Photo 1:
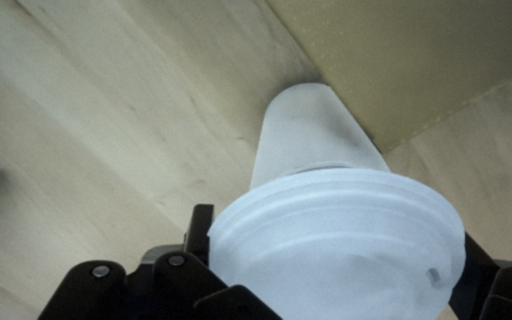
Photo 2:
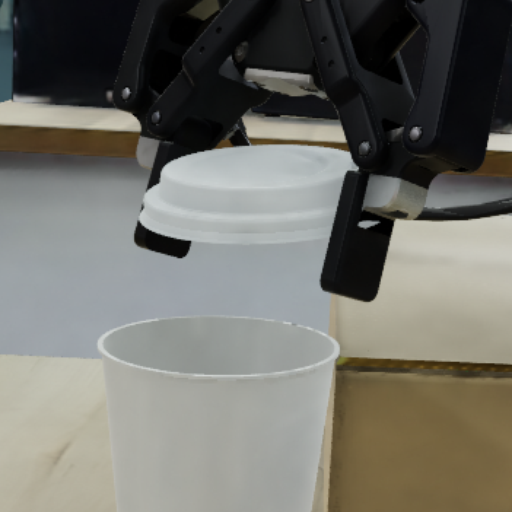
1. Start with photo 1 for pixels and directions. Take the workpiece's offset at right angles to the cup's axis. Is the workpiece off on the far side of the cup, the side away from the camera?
No
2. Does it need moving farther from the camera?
Yes.
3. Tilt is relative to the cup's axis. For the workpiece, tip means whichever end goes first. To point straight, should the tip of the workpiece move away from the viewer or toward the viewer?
away
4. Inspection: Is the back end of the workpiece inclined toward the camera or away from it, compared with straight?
The back end is inclined 6° away from the camera.
